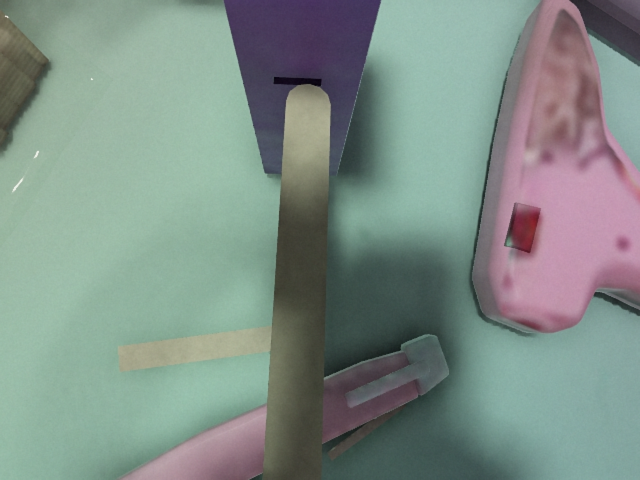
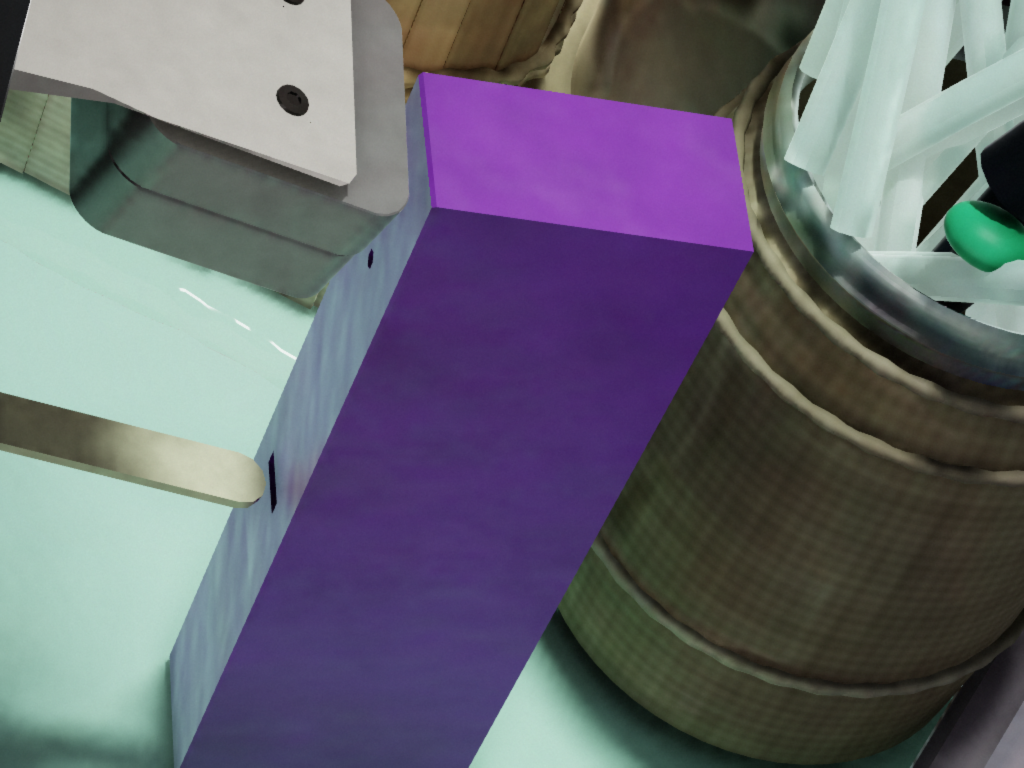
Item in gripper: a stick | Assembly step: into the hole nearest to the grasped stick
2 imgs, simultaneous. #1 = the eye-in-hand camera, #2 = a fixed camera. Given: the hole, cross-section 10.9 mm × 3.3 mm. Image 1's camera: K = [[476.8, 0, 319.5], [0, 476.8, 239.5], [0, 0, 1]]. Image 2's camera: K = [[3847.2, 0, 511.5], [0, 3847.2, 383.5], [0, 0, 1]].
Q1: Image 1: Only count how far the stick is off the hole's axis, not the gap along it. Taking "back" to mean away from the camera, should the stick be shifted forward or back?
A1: back
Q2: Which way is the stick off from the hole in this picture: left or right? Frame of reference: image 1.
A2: right
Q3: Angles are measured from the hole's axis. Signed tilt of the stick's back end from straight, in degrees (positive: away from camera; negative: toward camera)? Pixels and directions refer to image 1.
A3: -10.1°
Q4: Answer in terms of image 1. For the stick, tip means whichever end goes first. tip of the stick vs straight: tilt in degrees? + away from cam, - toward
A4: +10.1°
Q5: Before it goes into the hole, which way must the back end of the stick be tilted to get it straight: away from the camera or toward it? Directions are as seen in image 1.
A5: The back end must be tilted 10.1° away from the camera.
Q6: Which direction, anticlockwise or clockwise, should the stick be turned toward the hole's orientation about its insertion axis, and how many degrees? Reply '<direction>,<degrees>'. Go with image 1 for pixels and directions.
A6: anticlockwise,4.8
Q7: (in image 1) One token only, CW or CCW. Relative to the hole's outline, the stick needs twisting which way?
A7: CCW
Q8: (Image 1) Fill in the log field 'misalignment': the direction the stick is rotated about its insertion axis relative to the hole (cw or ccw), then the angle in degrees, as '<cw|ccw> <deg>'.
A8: cw 4.8
